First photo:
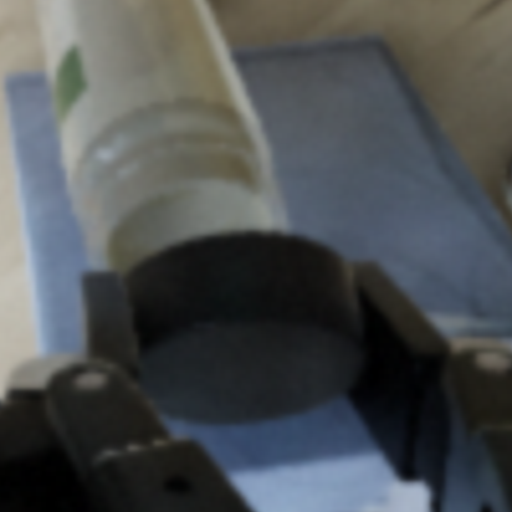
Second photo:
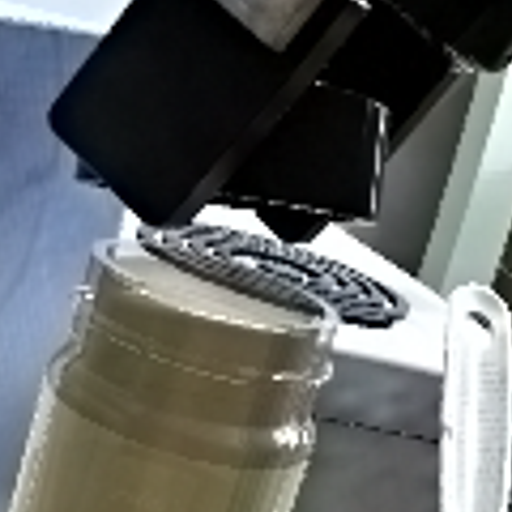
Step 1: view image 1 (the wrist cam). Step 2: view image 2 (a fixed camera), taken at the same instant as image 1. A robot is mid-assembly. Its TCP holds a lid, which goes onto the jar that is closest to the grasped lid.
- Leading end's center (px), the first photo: (231, 296)
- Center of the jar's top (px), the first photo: (191, 252)
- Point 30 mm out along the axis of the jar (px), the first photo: (231, 385)
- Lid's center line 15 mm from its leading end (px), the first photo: (241, 374)
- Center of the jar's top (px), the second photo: (216, 280)
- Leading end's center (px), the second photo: (226, 202)
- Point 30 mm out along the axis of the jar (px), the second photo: (273, 74)
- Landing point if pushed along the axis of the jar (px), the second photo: (203, 282)
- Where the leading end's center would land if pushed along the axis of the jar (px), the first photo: (216, 249)

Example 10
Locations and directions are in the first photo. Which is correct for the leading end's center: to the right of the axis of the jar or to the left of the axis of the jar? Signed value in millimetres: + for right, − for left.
4.5

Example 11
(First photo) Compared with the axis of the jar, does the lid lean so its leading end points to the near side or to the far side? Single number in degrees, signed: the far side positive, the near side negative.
-9

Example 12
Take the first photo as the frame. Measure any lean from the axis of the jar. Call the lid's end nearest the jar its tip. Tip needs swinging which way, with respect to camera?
Away from the camera.

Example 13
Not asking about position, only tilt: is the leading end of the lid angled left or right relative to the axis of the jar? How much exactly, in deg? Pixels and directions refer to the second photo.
Right, 8°

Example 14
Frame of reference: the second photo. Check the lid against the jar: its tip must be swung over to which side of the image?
Left
